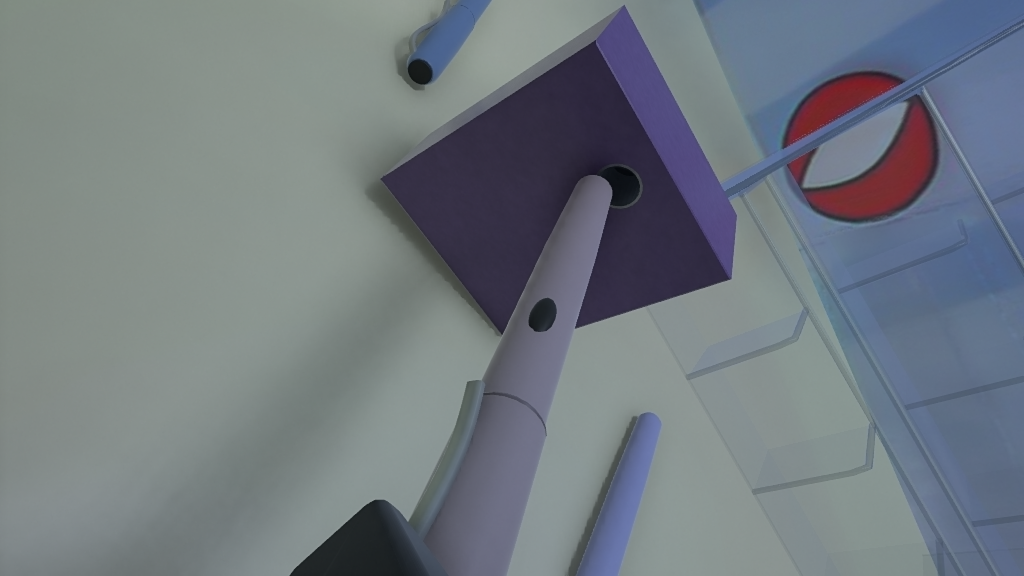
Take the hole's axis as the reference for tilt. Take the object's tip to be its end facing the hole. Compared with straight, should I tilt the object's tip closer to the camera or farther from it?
Closer to the camera.
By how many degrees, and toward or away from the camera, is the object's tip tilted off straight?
4 degrees, away from the camera.
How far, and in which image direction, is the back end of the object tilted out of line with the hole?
2° to the right
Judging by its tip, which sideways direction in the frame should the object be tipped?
Right
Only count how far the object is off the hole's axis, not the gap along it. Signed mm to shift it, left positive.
-5 mm
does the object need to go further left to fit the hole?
no
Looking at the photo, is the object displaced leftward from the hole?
Yes
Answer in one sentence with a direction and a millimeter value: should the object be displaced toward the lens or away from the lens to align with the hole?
It should be displaced 2 mm toward the lens.
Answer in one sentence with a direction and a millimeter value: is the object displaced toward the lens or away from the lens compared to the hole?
It is displaced 2 mm away from the lens.
